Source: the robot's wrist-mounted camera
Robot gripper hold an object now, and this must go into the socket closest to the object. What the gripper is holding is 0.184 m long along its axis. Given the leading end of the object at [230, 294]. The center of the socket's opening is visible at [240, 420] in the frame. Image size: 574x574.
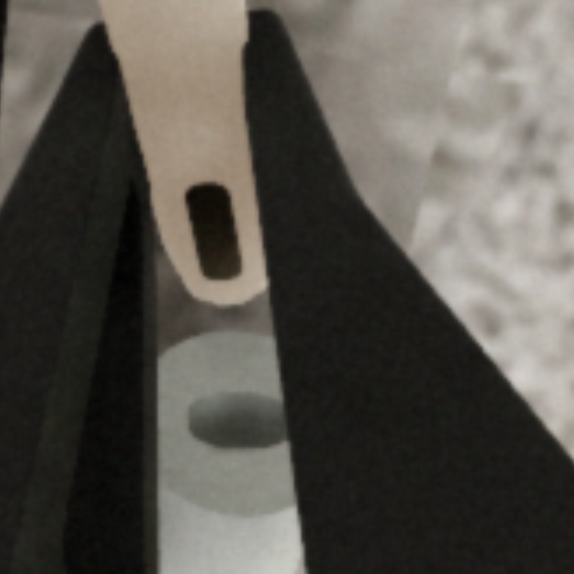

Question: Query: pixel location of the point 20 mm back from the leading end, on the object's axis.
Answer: [210, 191]

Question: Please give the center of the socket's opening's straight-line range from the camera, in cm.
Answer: 19.3 cm

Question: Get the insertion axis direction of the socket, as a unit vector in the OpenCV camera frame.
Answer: [-0.19, 0.53, 0.82]

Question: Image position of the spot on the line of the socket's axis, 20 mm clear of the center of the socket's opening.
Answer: [263, 338]

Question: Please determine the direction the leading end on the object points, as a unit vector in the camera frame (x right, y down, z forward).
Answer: [0.04, 0.51, 0.86]

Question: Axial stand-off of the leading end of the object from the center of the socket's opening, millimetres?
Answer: 25.1 mm

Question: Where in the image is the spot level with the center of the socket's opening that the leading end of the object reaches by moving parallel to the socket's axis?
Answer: [205, 401]

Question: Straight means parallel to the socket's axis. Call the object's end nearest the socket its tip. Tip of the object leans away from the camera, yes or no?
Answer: Yes

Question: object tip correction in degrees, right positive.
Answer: -13

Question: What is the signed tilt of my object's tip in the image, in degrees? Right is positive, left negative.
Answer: 13°

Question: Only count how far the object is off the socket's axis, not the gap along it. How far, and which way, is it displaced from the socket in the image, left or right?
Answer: 5.1 mm left
